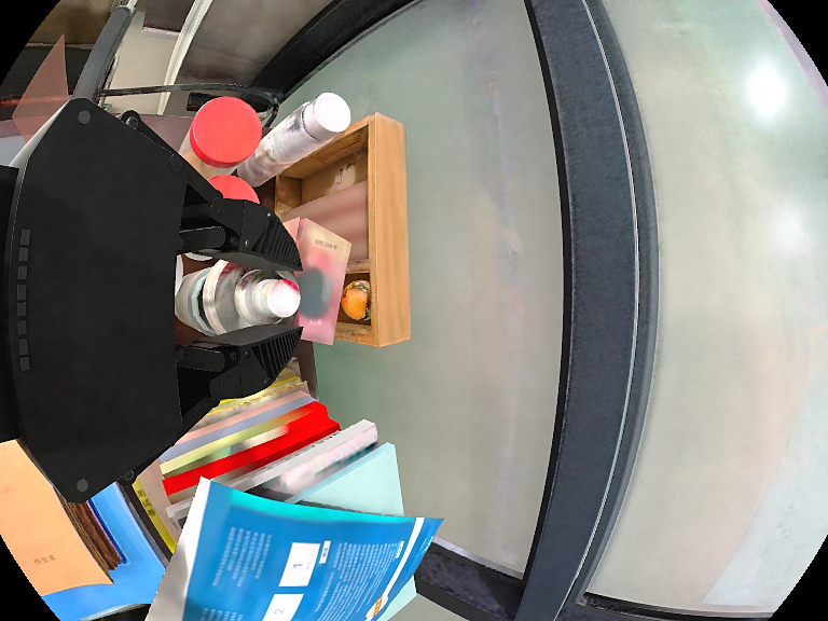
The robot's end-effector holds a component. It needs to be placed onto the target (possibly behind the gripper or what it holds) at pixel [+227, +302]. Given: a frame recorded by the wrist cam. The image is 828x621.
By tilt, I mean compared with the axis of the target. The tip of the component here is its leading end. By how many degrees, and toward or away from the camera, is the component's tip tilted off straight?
2 degrees, toward the camera.
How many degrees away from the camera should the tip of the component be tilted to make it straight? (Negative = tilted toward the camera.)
2°
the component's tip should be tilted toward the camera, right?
no
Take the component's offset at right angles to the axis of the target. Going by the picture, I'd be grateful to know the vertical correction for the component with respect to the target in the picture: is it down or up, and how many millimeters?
Down, 4.4 mm
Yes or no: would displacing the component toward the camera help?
No
